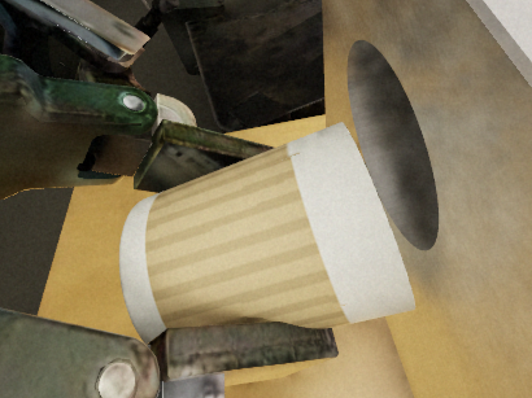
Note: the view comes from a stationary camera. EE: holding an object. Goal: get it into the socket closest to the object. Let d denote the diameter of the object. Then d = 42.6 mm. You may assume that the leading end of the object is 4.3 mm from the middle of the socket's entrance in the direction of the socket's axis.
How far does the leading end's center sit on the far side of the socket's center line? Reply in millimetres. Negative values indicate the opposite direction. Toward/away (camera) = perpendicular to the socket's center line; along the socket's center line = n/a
+9
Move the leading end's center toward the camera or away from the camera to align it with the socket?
toward
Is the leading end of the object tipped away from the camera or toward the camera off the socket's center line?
toward
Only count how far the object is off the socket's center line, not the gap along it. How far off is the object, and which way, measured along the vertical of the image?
13 mm toward the bottom
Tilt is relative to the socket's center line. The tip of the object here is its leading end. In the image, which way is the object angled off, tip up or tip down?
Tip up
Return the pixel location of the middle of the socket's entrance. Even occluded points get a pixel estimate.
(383, 144)
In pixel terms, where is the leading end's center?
(373, 209)
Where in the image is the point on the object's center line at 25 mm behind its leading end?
(271, 240)
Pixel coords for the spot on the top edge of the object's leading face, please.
(341, 123)
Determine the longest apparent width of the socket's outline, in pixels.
221 px
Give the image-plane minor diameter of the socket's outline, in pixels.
63 px
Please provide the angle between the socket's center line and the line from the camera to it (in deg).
75°
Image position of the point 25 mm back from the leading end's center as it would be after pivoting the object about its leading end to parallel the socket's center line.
(268, 237)
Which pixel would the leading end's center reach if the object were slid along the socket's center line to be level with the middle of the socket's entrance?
(392, 204)
